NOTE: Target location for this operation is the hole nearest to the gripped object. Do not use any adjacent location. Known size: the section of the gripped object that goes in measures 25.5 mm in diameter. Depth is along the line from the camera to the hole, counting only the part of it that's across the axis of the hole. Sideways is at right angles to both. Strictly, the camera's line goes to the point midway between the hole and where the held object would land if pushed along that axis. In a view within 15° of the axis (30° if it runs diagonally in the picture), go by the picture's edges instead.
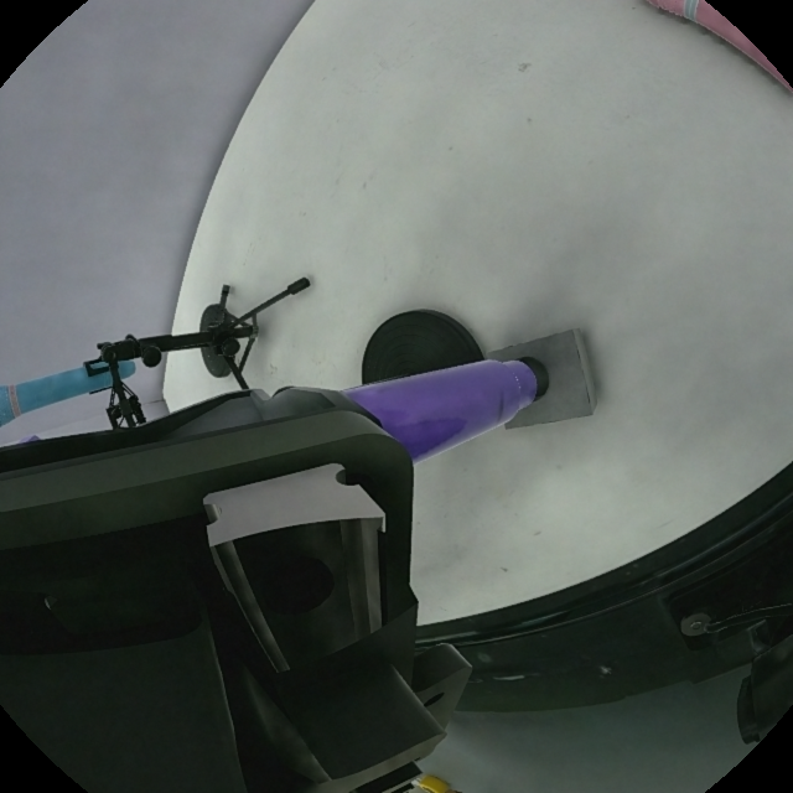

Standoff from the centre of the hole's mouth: 19 mm
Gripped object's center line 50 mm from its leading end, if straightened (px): (478, 404)
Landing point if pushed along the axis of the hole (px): (527, 378)
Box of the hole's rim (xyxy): [505, 356, 549, 402]
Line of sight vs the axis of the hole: 19°
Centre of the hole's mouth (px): (526, 379)
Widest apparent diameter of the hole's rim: 46 px
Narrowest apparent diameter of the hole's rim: 43 px
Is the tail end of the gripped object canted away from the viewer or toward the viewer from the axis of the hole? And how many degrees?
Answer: Away, 14°
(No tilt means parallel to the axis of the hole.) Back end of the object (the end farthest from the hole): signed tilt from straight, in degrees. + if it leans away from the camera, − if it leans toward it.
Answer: 14°
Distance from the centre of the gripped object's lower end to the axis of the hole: 1 mm
